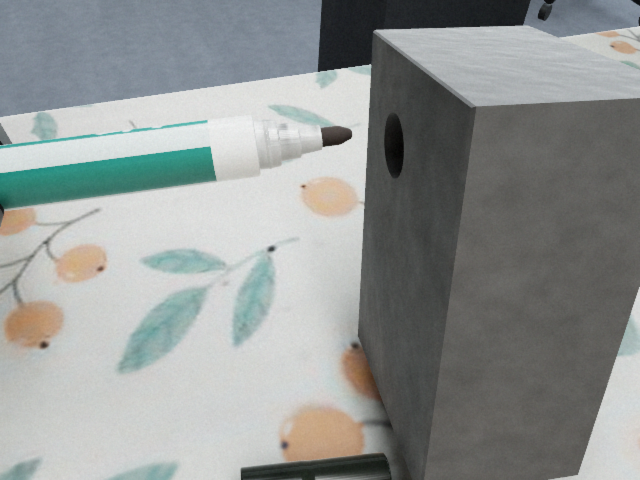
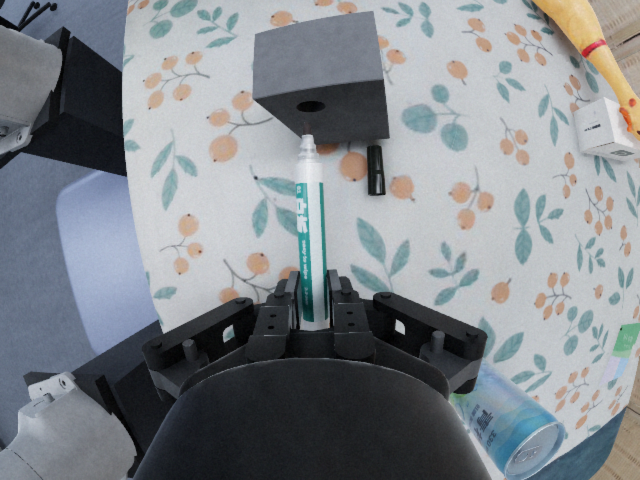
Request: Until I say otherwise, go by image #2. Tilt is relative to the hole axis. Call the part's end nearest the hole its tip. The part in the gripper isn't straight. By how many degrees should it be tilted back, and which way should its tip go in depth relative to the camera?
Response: 5°, tip away from the camera
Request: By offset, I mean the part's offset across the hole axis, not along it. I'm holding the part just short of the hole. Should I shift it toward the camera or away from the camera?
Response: I should shift it away from the camera.
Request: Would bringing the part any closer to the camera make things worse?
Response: Yes
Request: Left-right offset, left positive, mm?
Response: 2.9 mm
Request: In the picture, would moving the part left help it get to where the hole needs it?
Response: No
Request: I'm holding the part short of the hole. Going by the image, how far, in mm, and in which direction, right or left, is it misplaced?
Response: 2.9 mm, left
